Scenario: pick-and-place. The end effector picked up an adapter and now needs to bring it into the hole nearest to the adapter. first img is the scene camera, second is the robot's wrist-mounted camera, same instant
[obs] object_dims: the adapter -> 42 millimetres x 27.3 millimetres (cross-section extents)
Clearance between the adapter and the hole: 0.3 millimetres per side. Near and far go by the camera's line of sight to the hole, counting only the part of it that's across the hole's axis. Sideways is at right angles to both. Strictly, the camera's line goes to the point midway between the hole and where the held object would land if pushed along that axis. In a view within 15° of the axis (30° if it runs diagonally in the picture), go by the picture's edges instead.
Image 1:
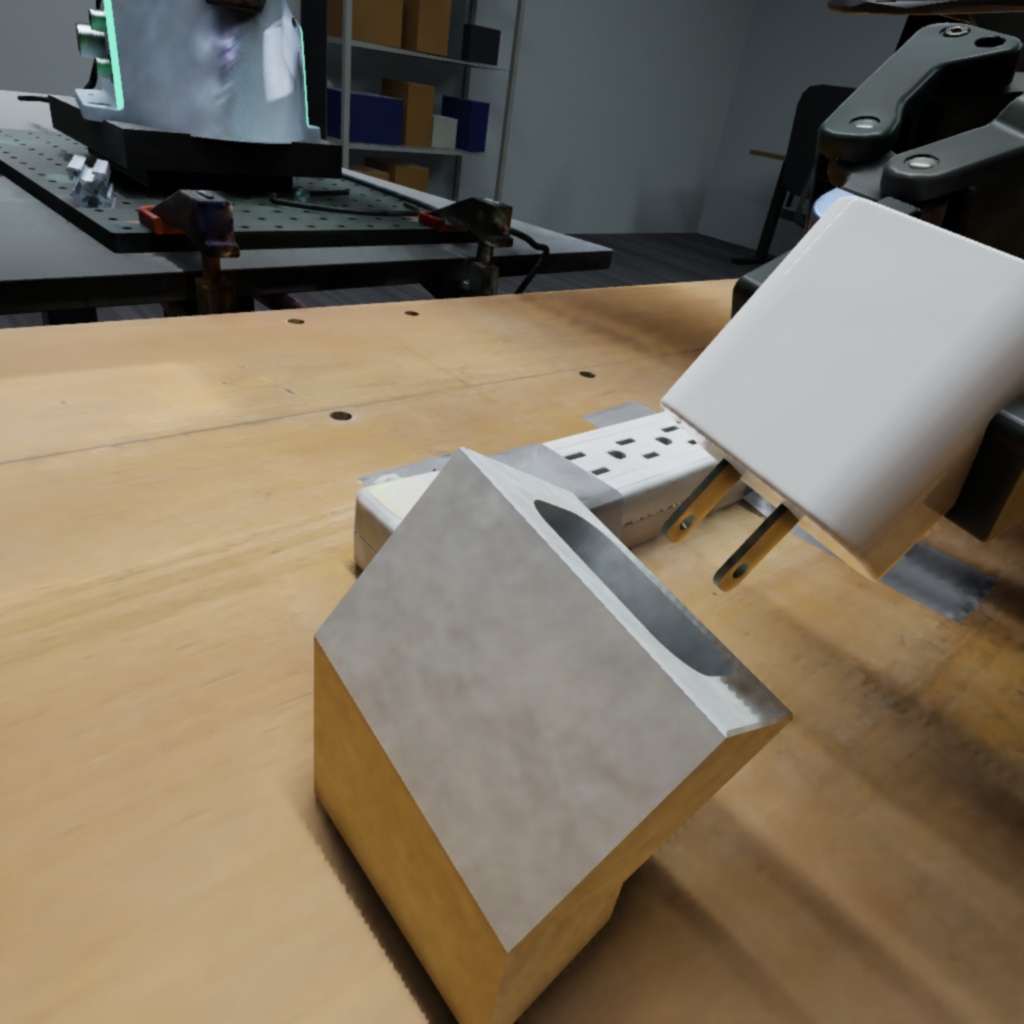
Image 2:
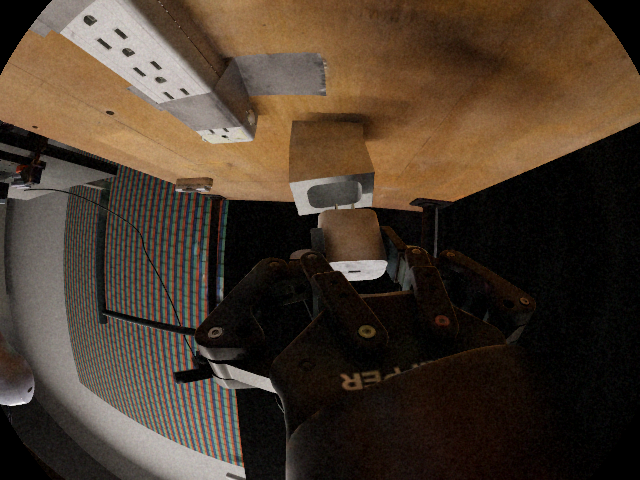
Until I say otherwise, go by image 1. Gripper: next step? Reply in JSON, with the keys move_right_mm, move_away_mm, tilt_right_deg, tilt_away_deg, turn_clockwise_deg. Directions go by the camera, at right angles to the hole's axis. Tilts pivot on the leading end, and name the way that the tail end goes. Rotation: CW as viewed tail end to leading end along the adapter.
{"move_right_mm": -5.0, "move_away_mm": 3.2, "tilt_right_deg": -1, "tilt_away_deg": -4, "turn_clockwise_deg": -8}
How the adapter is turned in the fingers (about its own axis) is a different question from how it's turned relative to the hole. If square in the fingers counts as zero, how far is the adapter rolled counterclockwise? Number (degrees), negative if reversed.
0
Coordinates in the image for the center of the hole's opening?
(631, 583)
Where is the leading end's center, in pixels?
(692, 562)
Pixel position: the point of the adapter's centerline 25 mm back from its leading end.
(800, 446)
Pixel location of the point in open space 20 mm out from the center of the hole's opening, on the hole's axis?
(709, 496)
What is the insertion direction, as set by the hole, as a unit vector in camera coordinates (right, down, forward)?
[-0.61, 0.75, 0.24]
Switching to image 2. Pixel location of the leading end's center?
(344, 205)
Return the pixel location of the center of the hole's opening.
(335, 195)
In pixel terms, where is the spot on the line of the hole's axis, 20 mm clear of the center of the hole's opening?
(338, 215)
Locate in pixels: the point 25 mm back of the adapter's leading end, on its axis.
(348, 230)
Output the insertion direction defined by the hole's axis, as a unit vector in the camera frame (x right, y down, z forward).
[-0.08, -0.85, 0.53]
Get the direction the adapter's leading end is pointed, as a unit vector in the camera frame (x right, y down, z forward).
[-0.06, -0.81, 0.58]
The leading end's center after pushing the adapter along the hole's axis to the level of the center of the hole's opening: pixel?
(342, 195)
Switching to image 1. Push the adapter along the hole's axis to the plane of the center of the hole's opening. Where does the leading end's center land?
(651, 606)
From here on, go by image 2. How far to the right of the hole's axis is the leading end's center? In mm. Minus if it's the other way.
5.7
